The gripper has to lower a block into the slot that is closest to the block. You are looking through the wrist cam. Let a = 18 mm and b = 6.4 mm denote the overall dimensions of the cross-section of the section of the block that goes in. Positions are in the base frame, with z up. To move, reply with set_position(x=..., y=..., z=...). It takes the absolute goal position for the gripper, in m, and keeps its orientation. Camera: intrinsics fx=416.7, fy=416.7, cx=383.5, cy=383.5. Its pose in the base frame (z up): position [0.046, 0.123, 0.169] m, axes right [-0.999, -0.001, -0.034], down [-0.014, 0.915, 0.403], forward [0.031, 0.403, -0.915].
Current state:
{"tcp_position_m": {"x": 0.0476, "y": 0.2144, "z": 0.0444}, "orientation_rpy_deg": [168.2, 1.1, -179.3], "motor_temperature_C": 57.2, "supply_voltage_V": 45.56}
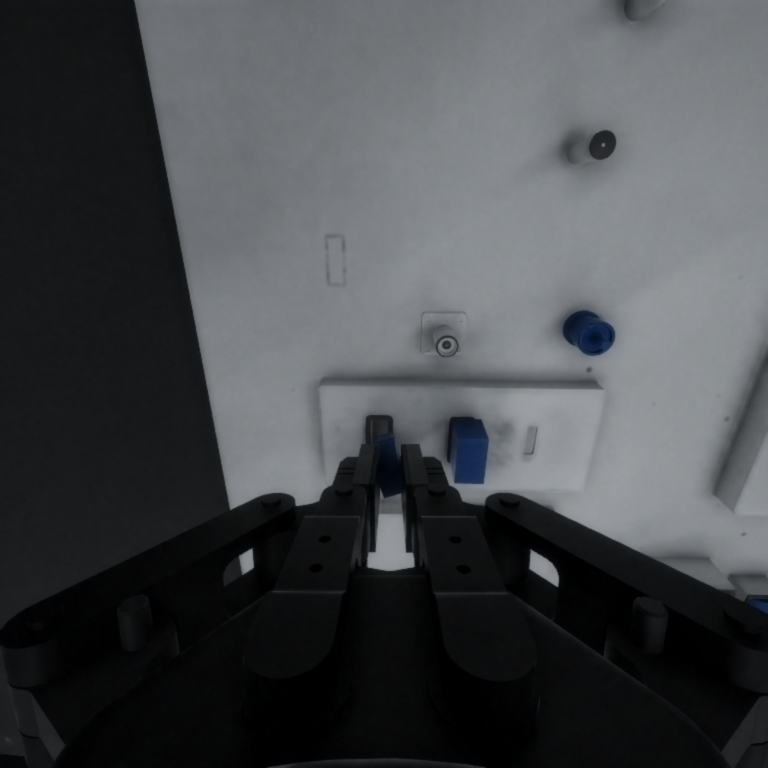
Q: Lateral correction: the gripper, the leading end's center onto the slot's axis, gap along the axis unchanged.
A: set_position(x=0.0527, y=0.2123, z=0.0444)
